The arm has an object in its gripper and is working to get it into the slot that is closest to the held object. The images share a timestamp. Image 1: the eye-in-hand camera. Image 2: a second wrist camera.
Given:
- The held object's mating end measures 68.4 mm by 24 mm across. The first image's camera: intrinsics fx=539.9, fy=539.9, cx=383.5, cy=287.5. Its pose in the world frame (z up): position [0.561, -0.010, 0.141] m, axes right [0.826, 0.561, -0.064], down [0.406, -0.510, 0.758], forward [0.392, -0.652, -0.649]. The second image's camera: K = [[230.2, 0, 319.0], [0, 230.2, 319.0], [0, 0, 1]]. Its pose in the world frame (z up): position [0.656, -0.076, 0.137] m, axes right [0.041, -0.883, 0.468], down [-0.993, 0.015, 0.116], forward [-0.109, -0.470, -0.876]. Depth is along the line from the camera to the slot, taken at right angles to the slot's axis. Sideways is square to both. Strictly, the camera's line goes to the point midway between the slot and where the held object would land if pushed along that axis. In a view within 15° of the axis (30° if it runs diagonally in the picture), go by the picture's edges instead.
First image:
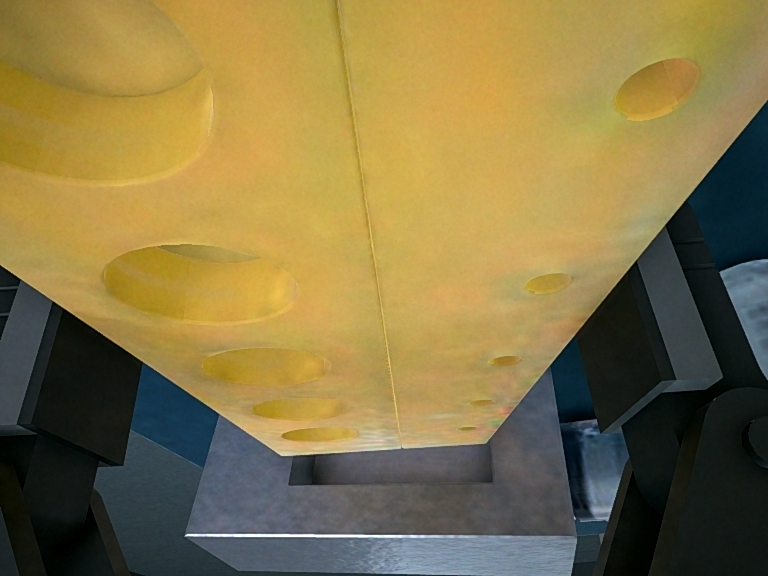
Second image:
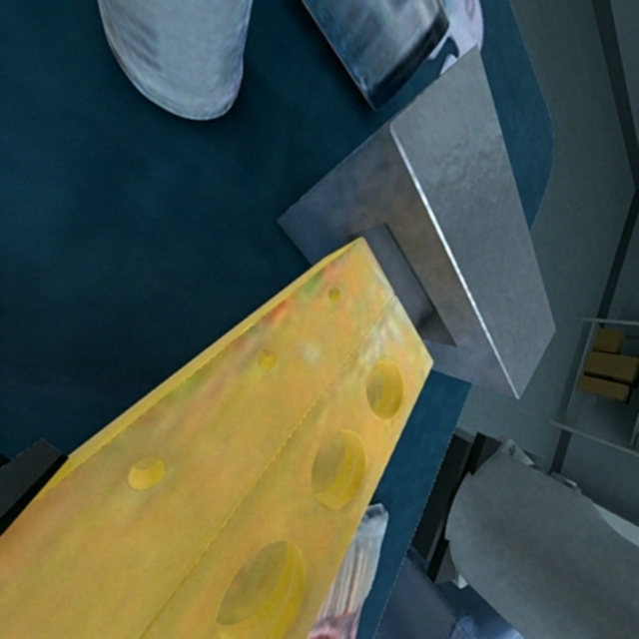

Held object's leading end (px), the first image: (381, 414)
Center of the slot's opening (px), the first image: (388, 448)
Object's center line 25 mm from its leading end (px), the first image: (377, 396)
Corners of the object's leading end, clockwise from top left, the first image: (283, 386), (476, 373), (485, 444), (281, 456)
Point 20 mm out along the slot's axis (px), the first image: (376, 421)
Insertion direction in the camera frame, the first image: [0.21, 0.65, 0.73]
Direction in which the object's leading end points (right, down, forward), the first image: [0.04, 0.42, 0.90]
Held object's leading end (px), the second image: (380, 309)
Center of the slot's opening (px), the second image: (403, 293)
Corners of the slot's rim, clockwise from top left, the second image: (345, 236), (386, 221), (458, 347), (414, 337)
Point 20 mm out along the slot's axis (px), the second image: (378, 325)
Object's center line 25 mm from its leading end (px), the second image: (353, 343)
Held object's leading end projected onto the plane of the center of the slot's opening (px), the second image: (391, 294)
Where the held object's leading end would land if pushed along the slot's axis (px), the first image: (387, 427)
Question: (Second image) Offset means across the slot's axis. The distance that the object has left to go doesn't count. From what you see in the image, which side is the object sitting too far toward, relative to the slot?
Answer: The left
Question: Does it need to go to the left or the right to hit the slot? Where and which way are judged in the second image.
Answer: right
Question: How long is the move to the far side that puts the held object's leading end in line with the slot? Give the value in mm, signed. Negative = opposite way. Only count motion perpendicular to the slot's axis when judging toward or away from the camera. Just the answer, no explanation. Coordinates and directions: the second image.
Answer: -7.0
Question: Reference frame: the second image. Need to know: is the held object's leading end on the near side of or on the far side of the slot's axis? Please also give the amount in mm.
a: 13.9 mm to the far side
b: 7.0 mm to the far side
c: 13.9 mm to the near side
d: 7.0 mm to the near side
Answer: b
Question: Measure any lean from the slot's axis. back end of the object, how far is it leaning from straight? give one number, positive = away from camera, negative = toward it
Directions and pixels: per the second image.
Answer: -19°
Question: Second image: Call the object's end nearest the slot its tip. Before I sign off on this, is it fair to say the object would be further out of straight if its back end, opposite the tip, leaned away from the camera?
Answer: No
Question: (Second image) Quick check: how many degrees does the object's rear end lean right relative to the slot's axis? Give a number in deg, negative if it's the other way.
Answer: 1
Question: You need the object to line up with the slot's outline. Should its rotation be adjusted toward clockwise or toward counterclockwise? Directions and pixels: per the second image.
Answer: It should be adjusted toward clockwise.
